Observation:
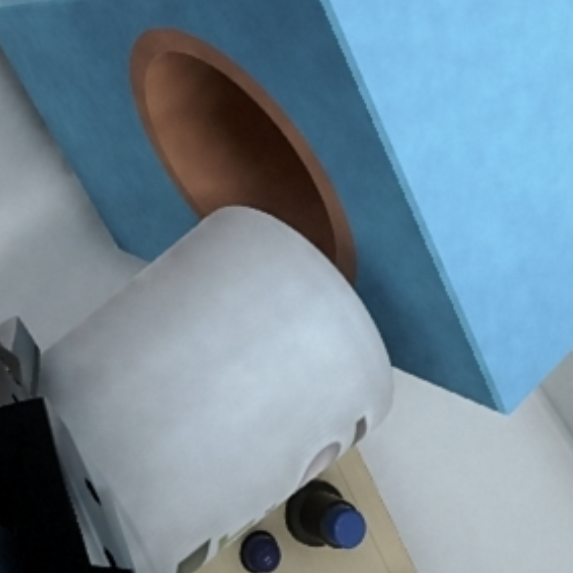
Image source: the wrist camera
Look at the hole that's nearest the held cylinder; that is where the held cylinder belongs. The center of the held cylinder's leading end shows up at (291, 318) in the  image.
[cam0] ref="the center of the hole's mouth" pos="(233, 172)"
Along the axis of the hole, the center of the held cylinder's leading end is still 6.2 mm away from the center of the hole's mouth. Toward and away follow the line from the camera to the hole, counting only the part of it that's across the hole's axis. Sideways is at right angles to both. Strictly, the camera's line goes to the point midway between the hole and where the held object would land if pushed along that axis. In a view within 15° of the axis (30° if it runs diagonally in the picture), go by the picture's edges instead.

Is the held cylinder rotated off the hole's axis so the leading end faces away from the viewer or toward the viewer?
Away

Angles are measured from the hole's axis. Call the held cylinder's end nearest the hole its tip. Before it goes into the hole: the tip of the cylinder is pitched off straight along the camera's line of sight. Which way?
Away from the lens

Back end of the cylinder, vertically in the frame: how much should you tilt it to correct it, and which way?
2°, down
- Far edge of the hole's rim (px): (202, 210)
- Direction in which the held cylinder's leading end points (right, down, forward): [0.74, -0.48, 0.48]
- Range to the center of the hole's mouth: 16.0 cm
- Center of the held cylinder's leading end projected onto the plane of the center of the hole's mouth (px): (316, 296)
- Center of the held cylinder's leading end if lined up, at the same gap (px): (206, 193)
